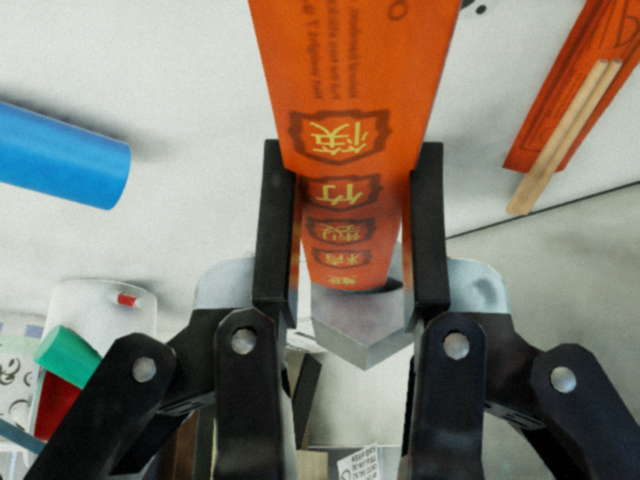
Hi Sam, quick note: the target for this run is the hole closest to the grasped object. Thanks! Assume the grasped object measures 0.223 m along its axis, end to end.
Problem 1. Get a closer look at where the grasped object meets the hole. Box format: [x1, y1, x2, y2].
[230, 140, 420, 330]
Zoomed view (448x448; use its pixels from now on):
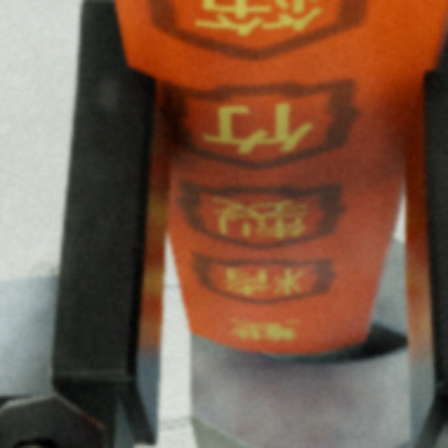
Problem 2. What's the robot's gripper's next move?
Tilt the grasped object's back end 3.9° further from the camera, pivoting on its leading end. Shift the grasped object 7 mm to the right and 1 mm further from the camera. Then guide it straight in.
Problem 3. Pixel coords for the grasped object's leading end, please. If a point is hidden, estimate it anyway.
(277, 337)
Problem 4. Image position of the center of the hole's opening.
(322, 339)
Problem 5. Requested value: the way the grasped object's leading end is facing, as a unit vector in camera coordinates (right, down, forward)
[0.04, 0.29, 0.96]
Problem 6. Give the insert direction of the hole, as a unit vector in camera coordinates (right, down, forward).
[0.04, 0.36, 0.93]
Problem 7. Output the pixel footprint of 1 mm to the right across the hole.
6.5
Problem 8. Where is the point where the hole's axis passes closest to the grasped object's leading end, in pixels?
(323, 334)
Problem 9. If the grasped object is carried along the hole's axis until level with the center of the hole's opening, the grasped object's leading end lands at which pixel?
(277, 342)
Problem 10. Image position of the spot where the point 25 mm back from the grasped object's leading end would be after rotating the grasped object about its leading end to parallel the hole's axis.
(278, 284)
